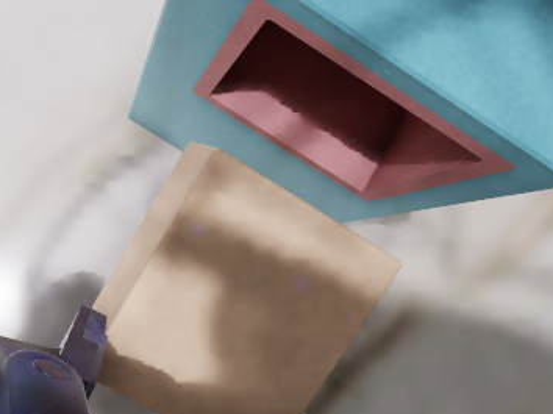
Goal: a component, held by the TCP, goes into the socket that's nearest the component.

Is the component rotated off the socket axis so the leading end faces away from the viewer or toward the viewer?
toward
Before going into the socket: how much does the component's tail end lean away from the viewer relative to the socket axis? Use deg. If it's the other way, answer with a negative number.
12
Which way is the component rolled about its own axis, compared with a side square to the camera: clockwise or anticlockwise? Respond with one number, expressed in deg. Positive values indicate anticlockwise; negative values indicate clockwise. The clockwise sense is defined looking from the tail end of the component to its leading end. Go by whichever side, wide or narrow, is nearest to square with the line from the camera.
-14
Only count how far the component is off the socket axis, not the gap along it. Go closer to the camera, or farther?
Closer.
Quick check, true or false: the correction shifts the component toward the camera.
True
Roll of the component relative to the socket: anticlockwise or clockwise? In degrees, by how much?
clockwise, 3°
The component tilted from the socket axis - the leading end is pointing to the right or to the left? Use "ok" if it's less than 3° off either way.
ok
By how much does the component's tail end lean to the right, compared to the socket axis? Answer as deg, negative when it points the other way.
-2
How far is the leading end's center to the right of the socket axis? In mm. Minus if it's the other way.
-0.1
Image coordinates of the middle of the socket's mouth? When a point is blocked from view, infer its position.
(324, 122)
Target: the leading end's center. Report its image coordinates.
(283, 193)
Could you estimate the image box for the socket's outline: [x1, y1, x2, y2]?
[208, 17, 484, 192]
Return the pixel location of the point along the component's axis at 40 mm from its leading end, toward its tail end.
(186, 348)
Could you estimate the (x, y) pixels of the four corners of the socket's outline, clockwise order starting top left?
(267, 17), (484, 160), (362, 192), (208, 95)
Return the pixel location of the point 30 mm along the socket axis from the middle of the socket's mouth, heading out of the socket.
(250, 253)
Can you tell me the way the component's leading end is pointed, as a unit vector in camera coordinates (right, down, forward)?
[0.51, -0.84, -0.18]
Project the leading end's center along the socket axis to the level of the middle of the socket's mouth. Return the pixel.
(315, 137)
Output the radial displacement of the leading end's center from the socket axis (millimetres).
10.5 mm
